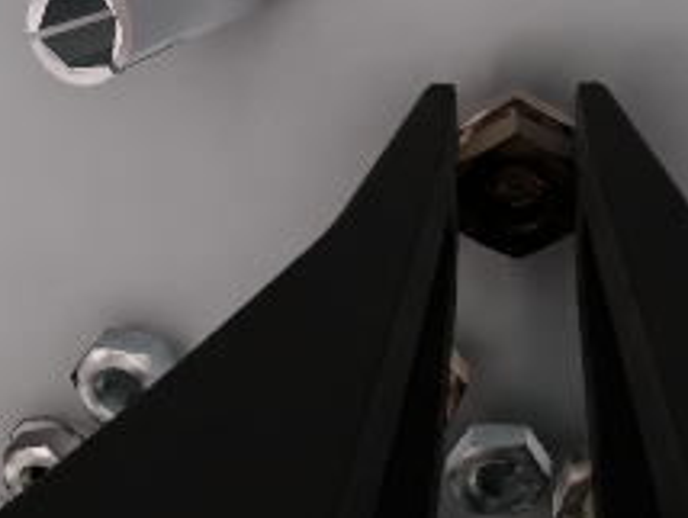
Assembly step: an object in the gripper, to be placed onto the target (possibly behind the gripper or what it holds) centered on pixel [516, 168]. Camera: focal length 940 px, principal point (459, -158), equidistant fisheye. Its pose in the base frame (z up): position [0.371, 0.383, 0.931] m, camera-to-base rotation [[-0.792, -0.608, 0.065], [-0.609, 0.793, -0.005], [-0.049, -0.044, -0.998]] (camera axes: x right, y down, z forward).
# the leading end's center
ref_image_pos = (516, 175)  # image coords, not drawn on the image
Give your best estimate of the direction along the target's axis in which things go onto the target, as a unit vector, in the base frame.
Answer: [0.00, 0.00, -1.00]

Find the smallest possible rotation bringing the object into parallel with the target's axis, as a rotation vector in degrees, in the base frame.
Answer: [6, 4, 0]

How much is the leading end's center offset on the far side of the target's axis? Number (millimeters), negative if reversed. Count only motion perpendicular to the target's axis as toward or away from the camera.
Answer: +0.4

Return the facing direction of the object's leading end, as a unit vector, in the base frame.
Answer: [0.07, -0.10, -0.99]

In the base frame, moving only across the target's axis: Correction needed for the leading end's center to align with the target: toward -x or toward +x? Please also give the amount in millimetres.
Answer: 0.2 mm +x

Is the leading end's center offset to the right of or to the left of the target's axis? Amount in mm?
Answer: 0.0 mm

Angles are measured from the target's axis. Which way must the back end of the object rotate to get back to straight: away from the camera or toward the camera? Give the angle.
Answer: Toward the camera, 7.1°

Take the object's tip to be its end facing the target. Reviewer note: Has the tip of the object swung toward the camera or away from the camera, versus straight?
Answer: The tip has swung 7.1° toward the camera.

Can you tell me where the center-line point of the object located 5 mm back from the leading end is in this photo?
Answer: (516, 192)

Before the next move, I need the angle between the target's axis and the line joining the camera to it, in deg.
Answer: 17.4

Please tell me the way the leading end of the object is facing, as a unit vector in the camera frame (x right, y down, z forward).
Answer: [0.05, -0.08, 1.00]

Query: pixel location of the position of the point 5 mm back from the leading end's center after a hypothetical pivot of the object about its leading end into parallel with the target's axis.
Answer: (516, 187)

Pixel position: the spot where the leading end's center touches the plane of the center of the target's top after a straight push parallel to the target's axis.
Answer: (516, 172)
